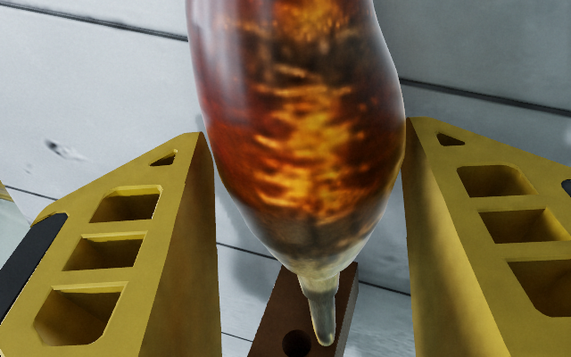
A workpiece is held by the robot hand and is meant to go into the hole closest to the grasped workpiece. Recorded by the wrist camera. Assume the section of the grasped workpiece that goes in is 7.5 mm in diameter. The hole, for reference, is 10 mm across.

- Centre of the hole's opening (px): (296, 343)

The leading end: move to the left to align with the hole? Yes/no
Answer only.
Yes

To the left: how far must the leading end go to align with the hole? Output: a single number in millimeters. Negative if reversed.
9.9
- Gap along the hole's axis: 0.7 mm
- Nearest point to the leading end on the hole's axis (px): (296, 342)
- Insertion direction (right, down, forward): [0.13, 0.69, 0.71]

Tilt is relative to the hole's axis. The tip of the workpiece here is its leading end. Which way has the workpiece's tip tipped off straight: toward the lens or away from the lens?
Toward the lens, by 6°.

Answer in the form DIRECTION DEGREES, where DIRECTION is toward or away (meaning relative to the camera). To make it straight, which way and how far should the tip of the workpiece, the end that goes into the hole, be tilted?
away 6
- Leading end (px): (326, 339)
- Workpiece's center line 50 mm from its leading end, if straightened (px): (313, 253)
